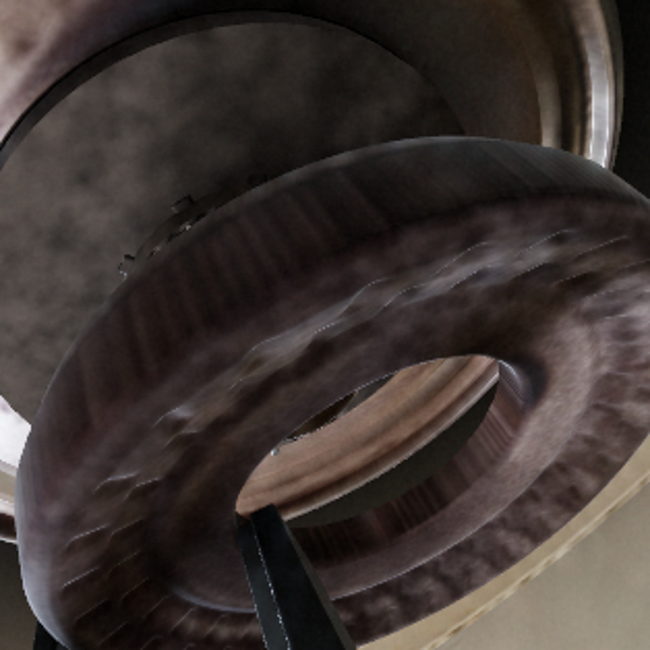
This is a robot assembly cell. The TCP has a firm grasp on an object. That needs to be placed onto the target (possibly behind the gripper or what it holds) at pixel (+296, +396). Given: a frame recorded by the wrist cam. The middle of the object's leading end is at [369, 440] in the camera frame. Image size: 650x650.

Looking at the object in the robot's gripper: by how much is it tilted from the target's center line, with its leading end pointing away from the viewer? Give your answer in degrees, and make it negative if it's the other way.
1

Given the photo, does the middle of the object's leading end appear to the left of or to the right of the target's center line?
Right

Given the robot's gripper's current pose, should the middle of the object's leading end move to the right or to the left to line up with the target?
Left

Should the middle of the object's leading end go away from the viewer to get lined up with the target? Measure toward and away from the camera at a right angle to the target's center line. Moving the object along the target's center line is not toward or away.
No

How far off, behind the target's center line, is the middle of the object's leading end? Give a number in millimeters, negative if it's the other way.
10

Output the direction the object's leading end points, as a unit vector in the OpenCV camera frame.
[-0.39, -0.63, 0.67]

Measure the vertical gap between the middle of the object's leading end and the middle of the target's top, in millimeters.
9

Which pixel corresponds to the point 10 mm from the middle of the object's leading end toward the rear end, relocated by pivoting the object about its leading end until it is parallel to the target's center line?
[394, 484]

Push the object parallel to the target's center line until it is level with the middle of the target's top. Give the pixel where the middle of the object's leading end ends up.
[348, 405]
